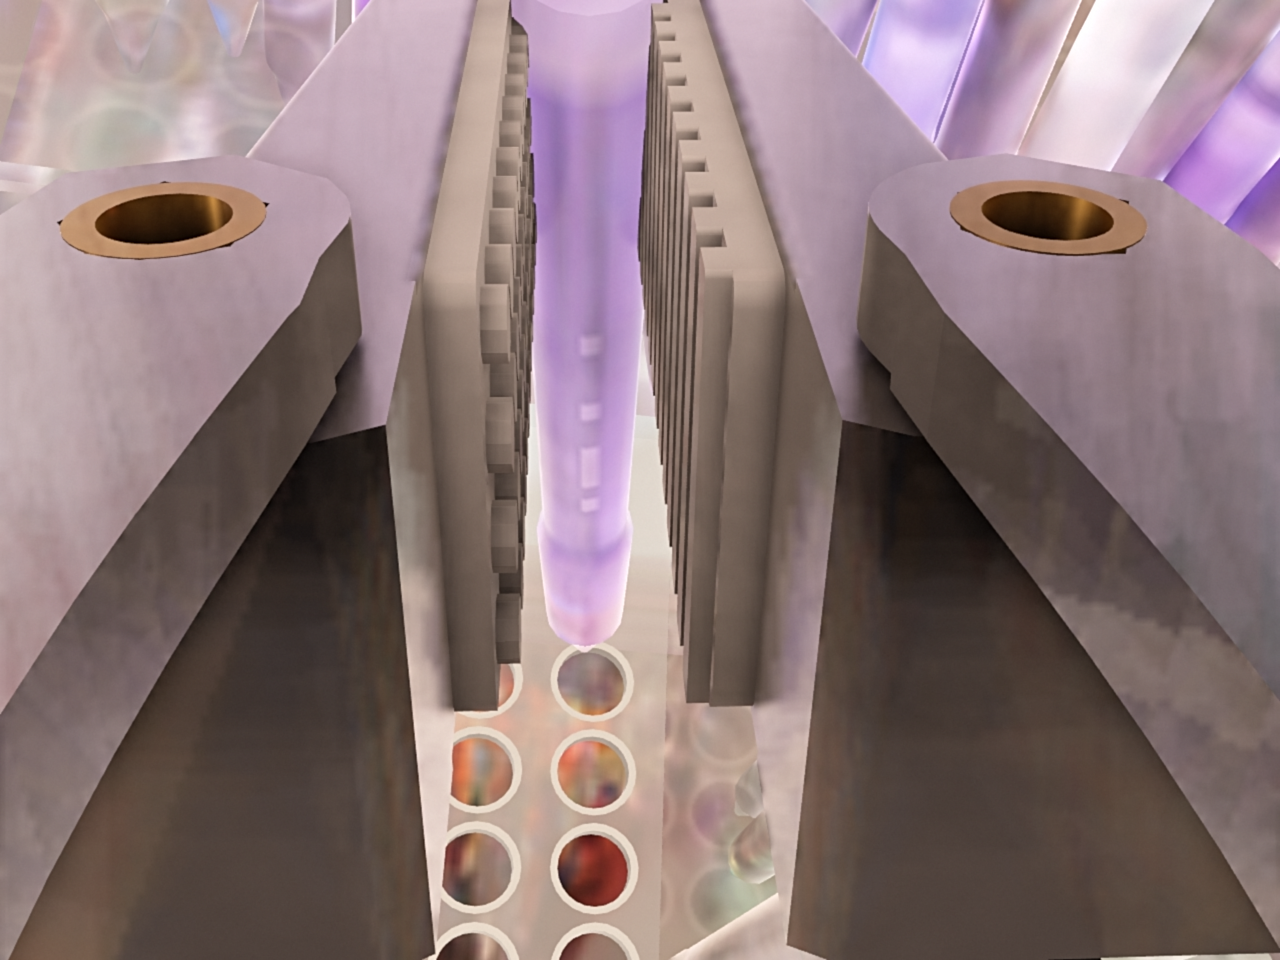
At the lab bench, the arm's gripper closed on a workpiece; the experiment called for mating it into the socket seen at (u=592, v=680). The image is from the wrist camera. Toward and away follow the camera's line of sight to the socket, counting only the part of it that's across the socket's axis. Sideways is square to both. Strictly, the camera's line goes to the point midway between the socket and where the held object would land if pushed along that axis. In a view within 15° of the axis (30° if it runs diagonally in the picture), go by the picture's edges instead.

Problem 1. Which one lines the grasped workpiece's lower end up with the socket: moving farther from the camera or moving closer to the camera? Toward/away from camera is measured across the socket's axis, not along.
farther

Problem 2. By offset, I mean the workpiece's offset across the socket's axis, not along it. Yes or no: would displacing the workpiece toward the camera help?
No

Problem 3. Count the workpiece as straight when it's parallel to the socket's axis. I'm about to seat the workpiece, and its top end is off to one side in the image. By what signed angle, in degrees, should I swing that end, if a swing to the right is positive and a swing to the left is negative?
7.8°

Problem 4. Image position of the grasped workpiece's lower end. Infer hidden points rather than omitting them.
(584, 647)

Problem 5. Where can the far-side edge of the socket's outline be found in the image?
(607, 650)

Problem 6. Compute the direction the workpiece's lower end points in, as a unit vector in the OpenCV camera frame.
[-0.04, 0.43, 0.90]

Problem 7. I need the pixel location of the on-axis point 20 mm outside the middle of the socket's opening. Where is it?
(613, 641)

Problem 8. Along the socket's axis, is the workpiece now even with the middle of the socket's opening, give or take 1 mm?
no

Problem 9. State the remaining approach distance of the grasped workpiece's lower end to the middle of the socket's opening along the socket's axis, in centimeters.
2.52 cm

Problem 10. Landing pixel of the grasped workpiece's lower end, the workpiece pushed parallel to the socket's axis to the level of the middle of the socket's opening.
(561, 696)

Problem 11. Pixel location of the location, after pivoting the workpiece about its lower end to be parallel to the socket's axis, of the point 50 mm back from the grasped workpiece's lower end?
(649, 510)
